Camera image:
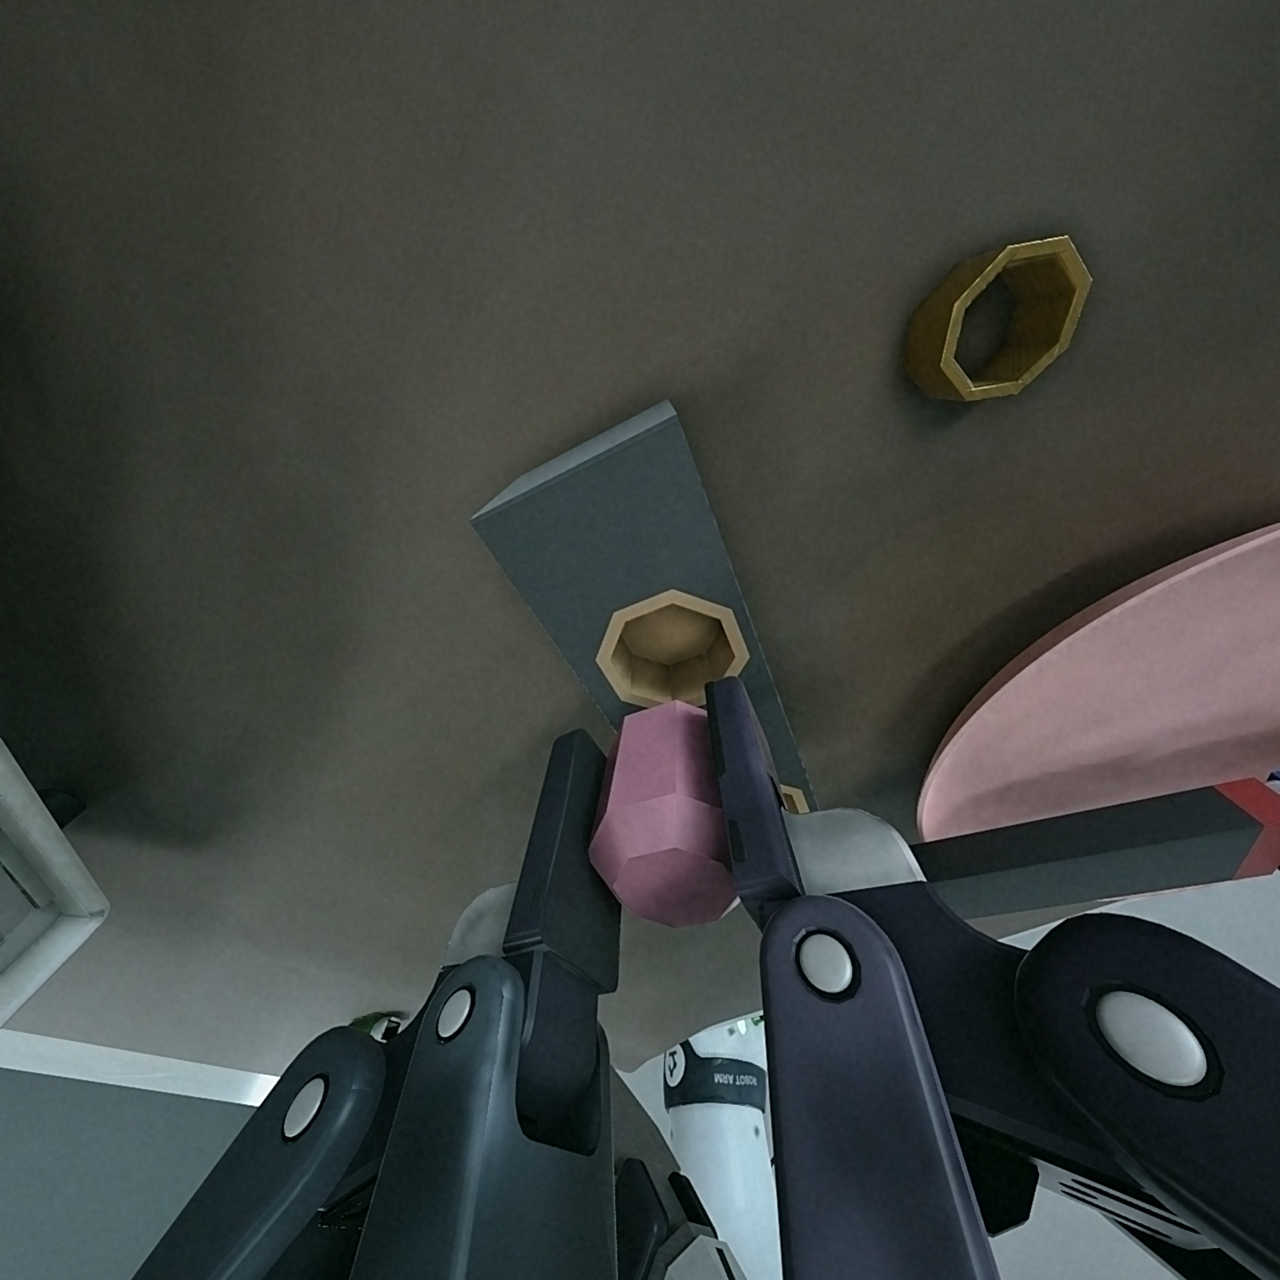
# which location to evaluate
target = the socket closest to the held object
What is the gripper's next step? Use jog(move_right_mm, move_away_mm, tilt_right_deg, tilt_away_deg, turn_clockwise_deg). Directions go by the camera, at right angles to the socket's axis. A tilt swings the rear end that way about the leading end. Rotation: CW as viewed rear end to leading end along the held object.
jog(0.9, -10.2, 3, 9, 0)
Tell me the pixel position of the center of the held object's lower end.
(675, 756)
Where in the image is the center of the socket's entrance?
(672, 658)
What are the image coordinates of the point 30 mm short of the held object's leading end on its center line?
(675, 890)
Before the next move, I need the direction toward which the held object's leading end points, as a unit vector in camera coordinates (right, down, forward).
[0.08, -0.43, 0.90]
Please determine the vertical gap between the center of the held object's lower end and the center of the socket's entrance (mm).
22.5 mm
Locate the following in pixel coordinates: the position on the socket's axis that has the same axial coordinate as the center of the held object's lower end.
(677, 723)
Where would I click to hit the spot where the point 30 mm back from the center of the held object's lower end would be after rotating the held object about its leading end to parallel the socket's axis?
(686, 906)
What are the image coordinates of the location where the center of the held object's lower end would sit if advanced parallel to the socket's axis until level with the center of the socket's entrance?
(670, 689)
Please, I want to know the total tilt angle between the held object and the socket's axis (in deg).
9 degrees
